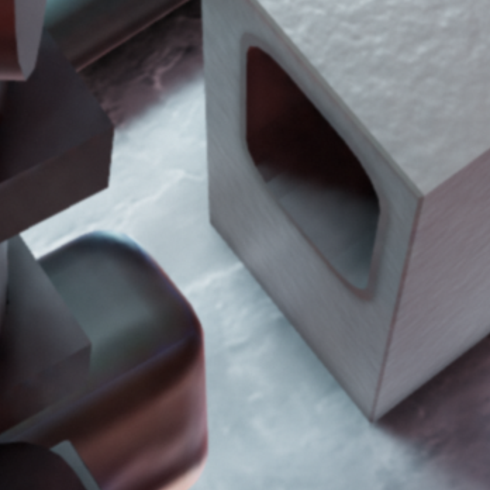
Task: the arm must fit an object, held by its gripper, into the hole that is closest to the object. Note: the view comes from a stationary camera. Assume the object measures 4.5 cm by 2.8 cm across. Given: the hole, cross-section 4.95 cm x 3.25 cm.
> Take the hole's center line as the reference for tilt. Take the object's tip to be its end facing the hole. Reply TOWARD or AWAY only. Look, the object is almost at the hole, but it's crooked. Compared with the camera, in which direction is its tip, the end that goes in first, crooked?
AWAY
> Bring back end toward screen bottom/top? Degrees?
Toward screen bottom, 6°
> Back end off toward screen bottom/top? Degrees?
Toward screen top, 6°
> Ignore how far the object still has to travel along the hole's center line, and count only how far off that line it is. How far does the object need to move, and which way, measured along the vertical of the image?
9.4 mm toward the top
